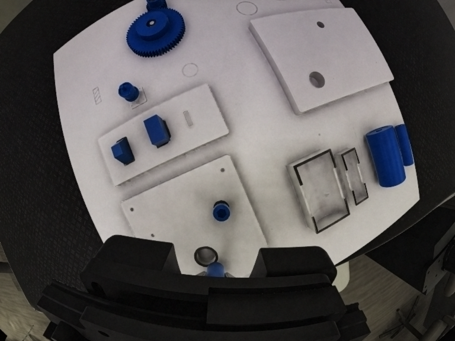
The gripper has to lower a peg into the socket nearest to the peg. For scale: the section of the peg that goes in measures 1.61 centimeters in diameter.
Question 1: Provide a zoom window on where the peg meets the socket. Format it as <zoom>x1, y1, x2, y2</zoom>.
<zoom>160, 230, 260, 330</zoom>
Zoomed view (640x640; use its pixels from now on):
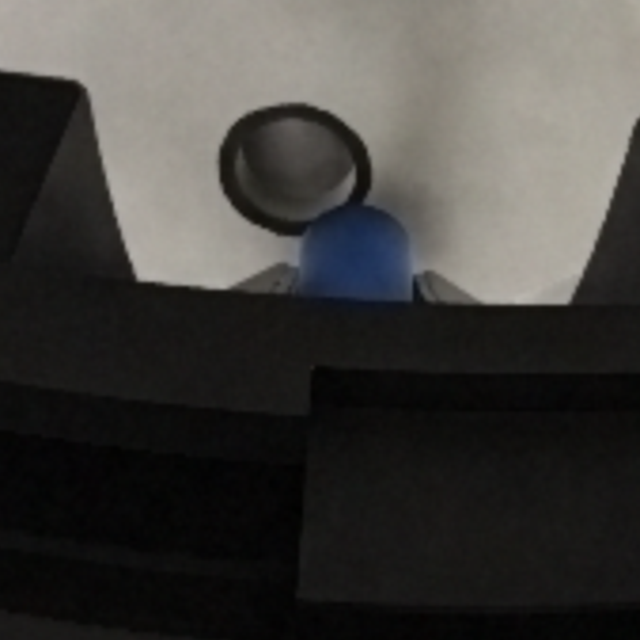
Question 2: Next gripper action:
Tilt the peg's back end 10° away from the camera, pivoting on its leading end. Shift the peg 9.8 mm left and 10.0 mm towards the camera. Then guide it straight in.
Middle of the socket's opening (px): [295, 172]
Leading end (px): [356, 254]
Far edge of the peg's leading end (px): [350, 304]
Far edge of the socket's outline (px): [290, 223]
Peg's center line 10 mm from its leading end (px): [354, 281]
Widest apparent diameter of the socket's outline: 121 px
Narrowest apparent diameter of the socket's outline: 103 px
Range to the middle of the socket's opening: 18.6 cm
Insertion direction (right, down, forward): [-0.03, -0.05, 1.00]
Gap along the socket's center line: 4.7 mm
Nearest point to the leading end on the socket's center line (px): [292, 187]
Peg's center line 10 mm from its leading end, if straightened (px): [354, 292]
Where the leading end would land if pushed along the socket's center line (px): [357, 238]
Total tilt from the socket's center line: 10°
